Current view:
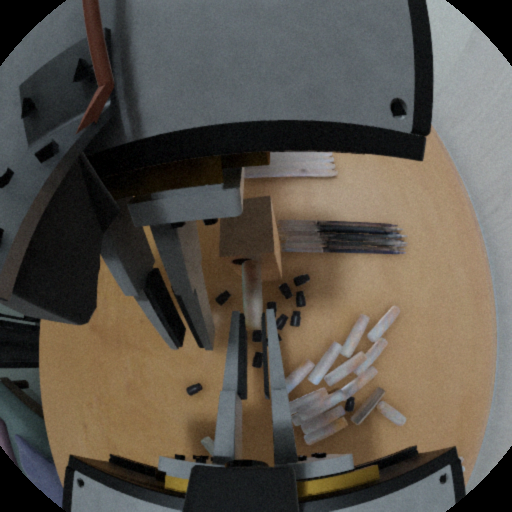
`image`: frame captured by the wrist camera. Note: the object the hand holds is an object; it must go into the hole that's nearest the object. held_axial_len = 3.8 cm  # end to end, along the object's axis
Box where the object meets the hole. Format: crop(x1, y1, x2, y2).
crop(210, 240, 310, 340)
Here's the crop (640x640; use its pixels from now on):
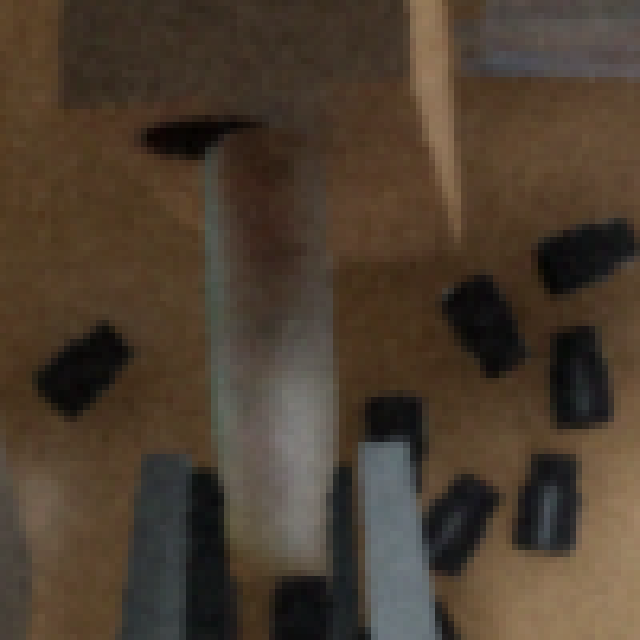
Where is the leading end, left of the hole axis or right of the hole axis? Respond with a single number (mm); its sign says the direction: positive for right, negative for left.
5.0
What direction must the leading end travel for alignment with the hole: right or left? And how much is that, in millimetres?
5.0 mm left
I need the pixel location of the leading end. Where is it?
[263, 140]
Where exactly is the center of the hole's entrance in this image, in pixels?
[207, 139]
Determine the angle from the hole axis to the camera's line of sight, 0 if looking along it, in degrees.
73
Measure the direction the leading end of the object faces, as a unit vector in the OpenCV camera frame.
[-0.04, -0.96, 0.29]
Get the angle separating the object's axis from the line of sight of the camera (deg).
74
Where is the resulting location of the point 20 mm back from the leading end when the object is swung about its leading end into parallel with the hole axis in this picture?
[270, 365]
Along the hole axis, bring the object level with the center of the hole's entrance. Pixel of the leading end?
[263, 129]
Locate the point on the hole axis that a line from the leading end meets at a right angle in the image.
[208, 150]
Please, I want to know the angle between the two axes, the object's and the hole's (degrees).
1
